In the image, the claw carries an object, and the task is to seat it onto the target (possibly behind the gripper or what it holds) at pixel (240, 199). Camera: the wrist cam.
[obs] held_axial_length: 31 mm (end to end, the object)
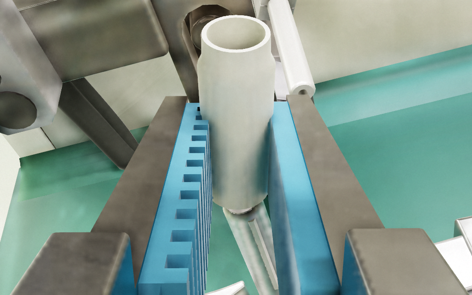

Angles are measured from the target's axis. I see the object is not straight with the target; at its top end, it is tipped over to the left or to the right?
It is tipped to the right.
